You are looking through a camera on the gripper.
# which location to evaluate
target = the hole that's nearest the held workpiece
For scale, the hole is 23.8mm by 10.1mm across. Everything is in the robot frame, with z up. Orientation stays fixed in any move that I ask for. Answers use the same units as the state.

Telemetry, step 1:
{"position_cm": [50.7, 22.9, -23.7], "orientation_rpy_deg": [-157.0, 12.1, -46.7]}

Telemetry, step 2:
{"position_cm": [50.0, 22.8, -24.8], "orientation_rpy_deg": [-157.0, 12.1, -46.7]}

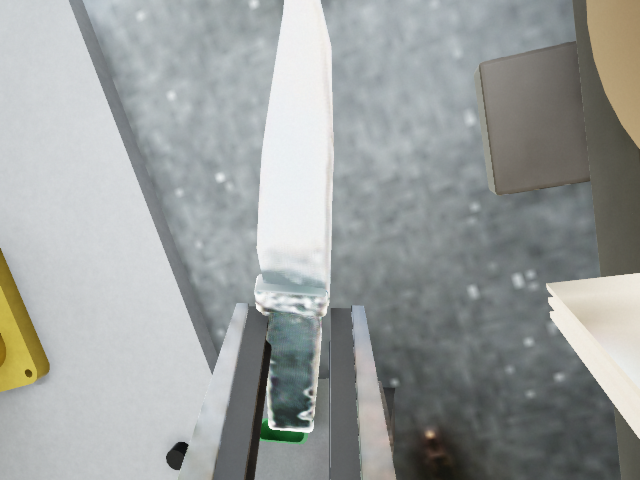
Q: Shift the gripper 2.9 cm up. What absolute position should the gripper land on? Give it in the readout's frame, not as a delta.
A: [50.0, 22.8, -21.9]
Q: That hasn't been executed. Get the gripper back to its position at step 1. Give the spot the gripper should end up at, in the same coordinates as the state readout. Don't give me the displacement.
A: [50.7, 22.9, -23.7]
